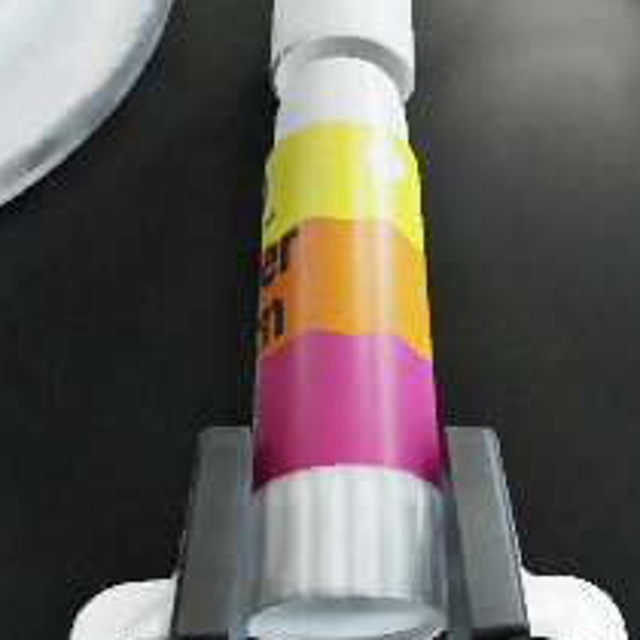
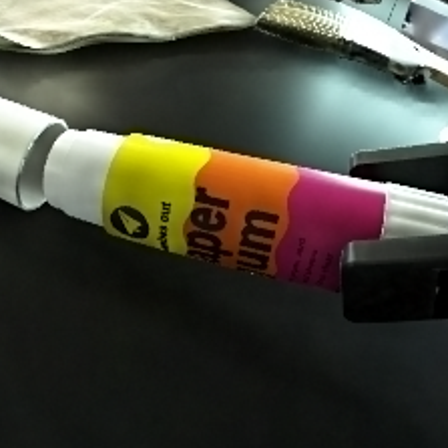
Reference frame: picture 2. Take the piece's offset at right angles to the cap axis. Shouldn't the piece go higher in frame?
No
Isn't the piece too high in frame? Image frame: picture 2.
Yes
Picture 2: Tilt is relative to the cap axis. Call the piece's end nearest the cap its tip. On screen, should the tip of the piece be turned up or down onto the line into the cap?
up
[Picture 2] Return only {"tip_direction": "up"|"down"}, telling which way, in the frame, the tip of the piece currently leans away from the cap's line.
{"tip_direction": "down"}
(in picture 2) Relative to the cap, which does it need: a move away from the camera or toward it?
away
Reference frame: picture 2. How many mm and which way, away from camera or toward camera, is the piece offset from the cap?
1.9 mm toward the camera.
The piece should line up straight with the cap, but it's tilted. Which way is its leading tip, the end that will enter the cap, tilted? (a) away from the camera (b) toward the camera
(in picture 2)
a
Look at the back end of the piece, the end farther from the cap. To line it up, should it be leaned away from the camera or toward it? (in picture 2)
Away
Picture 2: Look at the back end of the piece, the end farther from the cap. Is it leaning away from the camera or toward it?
Toward it
